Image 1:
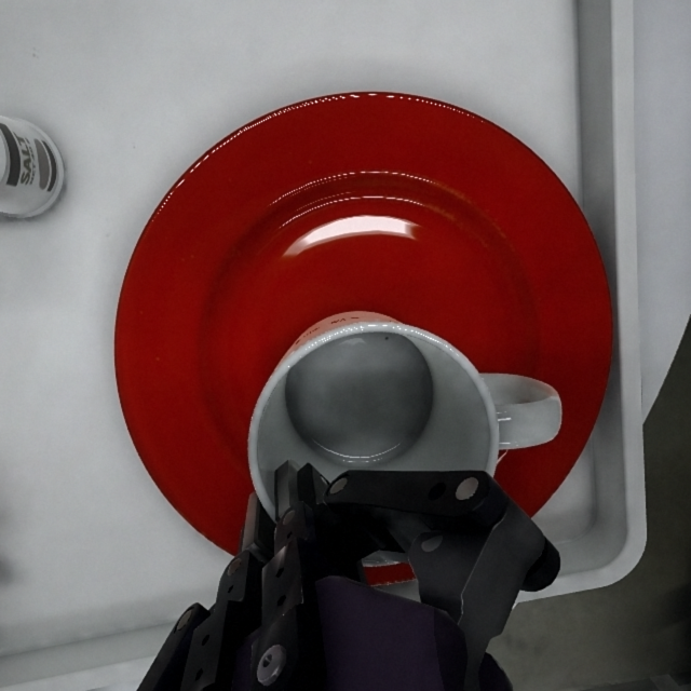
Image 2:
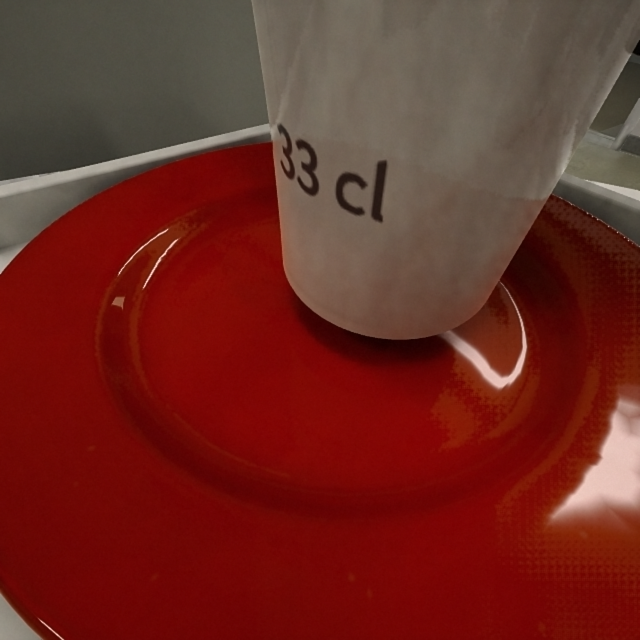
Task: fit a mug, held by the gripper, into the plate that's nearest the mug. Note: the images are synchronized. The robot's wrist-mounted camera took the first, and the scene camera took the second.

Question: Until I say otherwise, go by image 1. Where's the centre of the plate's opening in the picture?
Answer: [392, 354]
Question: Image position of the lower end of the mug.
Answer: [358, 391]
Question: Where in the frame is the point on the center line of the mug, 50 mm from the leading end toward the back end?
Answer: [364, 415]
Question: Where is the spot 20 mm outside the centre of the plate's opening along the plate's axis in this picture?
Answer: [400, 363]
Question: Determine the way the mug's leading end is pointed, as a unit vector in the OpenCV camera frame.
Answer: [-0.02, -0.10, 0.99]
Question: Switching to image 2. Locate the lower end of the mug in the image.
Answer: [387, 252]
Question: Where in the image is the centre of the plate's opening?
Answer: [324, 254]
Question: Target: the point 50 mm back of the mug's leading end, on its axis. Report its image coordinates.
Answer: [413, 117]
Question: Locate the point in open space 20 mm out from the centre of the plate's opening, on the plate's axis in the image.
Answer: [326, 209]
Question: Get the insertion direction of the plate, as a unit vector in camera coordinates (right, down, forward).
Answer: [-0.03, 0.69, 0.72]
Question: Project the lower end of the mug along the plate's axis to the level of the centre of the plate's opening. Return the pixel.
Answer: [384, 266]
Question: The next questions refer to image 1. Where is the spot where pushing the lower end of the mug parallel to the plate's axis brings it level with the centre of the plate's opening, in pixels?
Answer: [357, 387]
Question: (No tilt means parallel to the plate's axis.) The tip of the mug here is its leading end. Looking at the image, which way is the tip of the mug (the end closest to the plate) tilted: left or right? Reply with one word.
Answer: right
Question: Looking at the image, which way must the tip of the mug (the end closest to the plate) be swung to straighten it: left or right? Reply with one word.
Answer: left
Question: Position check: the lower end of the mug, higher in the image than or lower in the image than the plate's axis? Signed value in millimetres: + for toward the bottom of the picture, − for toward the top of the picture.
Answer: 17.4
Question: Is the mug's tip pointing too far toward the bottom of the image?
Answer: Yes
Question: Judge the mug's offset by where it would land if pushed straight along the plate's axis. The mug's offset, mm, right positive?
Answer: -18.0 mm
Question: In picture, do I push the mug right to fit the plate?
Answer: Yes
